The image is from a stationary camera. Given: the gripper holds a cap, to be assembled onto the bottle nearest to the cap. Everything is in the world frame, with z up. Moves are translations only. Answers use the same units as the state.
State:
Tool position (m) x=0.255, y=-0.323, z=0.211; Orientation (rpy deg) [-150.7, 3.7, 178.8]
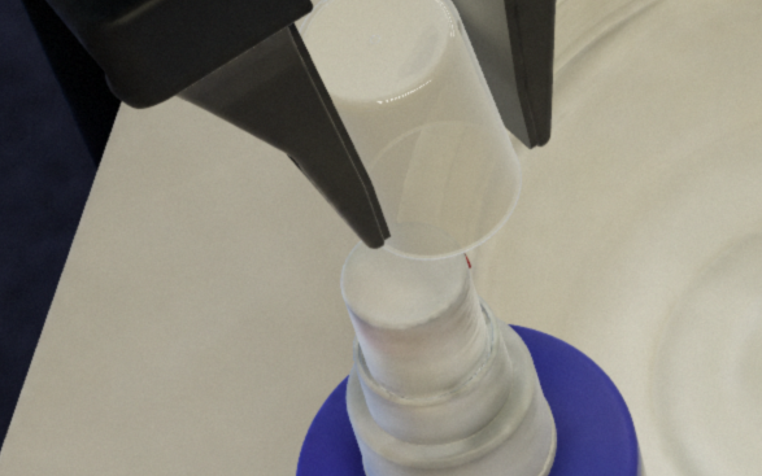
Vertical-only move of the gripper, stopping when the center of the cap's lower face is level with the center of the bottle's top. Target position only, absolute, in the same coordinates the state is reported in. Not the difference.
x=0.255, y=-0.323, z=0.198
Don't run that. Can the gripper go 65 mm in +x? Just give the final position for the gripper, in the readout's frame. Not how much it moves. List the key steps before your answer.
Now at x=0.255, y=-0.323, z=0.211
Move by x=0.065, y=0.000, z=0.000
x: 0.255 + 0.065 = 0.320
y: -0.323 + 0.000 = -0.323
z: 0.211 + 0.000 = 0.211
So: x=0.320, y=-0.323, z=0.211
